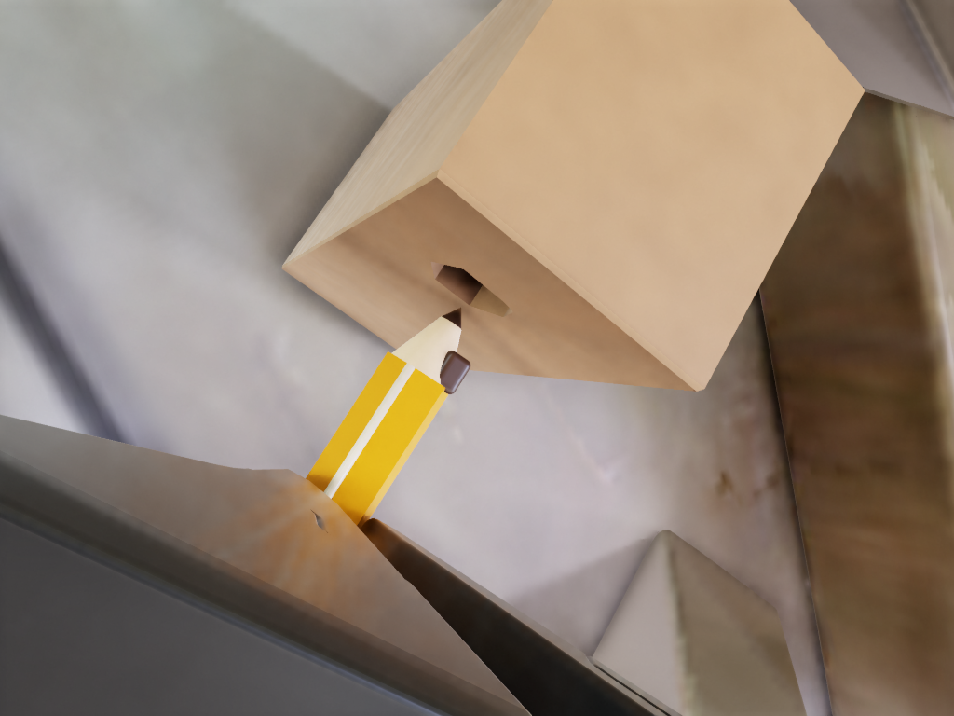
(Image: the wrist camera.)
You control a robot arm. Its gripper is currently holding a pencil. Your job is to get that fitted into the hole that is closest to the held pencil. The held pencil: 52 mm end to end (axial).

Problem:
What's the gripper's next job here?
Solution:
Swing the pencil's back end 7 deg closer to the camera, pivoting on its leading end. Move the pencil 8.7 mm closer to the camera. Then push it straight in.
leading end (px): (461, 307)
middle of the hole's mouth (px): (469, 290)
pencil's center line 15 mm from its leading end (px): (398, 404)
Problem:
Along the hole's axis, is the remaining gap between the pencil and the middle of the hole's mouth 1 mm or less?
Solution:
yes
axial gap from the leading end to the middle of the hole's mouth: 0.0 mm
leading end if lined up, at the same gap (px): (469, 290)
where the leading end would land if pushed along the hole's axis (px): (461, 306)
